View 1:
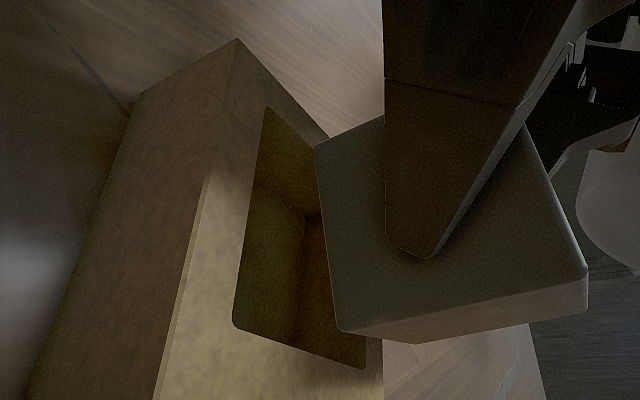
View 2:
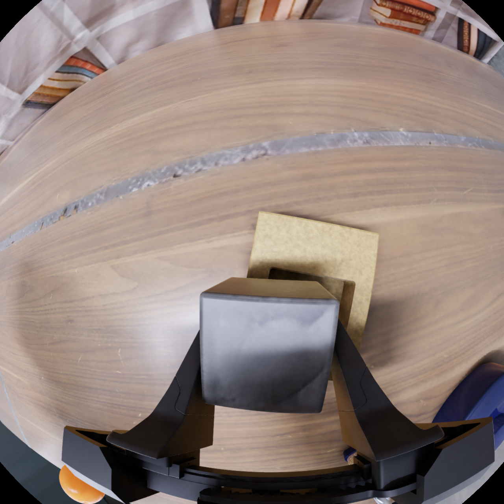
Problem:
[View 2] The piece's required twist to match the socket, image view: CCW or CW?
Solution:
CW
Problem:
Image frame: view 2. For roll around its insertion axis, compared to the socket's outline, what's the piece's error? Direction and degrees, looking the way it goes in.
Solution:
Counterclockwise 8°
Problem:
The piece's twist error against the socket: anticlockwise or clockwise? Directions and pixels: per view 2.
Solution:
The twist error is anticlockwise.
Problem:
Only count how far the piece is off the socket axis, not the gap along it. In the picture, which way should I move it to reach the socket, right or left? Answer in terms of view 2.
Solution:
right
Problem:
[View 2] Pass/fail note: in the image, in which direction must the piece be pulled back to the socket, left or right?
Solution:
Right
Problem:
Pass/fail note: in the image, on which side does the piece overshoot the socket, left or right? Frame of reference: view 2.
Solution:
Left
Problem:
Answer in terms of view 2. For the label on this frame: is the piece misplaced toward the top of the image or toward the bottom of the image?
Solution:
Bottom
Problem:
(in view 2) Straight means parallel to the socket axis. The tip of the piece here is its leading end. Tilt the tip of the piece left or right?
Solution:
Left
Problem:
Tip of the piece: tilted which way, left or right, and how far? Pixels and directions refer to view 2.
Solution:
2° to the right
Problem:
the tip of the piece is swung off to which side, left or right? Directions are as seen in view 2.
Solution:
right
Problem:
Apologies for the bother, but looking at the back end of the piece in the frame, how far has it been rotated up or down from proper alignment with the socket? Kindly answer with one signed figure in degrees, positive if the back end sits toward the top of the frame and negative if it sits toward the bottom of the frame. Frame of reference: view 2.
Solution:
-7°
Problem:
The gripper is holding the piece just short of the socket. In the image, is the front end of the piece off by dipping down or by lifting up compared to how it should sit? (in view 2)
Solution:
up
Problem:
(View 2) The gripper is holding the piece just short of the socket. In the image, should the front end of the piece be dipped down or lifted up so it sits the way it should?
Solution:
down
